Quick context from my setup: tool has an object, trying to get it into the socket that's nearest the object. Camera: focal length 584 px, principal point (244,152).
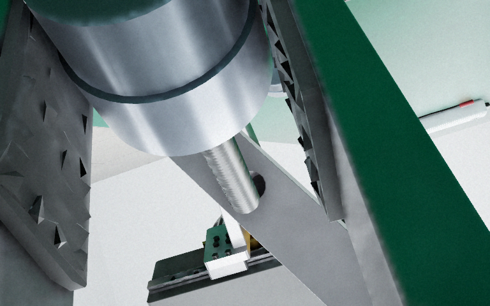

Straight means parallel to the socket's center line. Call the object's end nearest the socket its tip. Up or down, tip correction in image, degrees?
Up 22°

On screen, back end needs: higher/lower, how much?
Lower, 22°

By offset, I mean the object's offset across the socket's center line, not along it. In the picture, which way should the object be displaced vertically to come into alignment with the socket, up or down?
Up

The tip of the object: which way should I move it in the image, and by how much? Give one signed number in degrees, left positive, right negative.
2°

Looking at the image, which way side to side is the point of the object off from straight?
Right

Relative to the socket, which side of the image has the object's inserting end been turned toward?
Right
